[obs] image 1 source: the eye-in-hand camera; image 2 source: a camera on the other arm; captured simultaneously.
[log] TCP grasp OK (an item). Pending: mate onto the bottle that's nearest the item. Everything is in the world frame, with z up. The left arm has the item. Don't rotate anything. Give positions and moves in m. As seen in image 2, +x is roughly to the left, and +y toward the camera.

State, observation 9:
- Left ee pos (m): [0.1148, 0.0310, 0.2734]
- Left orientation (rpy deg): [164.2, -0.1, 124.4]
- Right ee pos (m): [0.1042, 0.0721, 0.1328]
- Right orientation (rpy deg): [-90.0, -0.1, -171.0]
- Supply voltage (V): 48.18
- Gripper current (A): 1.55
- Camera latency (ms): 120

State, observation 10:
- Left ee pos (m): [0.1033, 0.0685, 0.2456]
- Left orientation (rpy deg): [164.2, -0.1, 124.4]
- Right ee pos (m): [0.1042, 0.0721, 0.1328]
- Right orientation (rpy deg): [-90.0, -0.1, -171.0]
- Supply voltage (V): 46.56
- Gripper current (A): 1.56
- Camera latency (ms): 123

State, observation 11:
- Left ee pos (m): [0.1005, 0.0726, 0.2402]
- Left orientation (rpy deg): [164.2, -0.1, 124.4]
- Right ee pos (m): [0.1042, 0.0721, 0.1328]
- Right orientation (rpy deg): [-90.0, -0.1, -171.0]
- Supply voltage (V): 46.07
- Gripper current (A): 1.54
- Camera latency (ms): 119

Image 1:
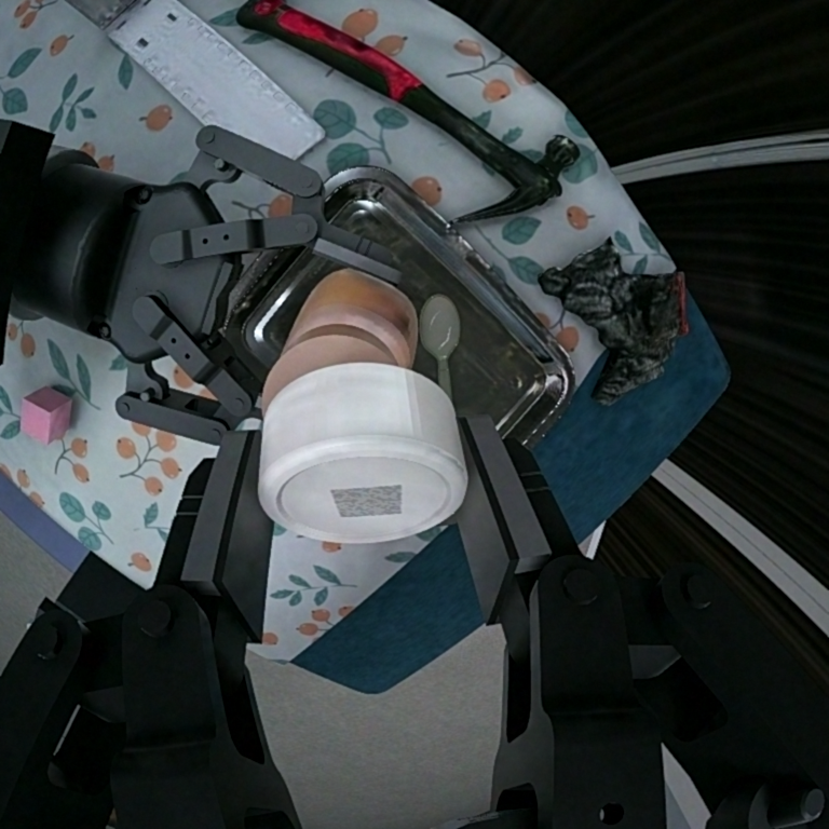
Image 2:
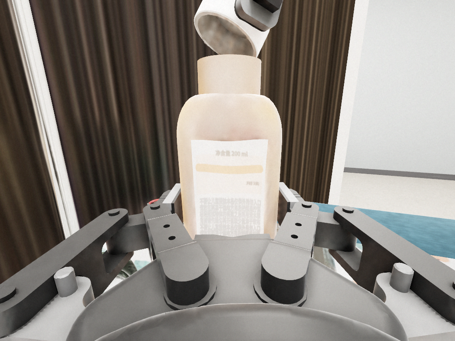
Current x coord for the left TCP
0.1005 m
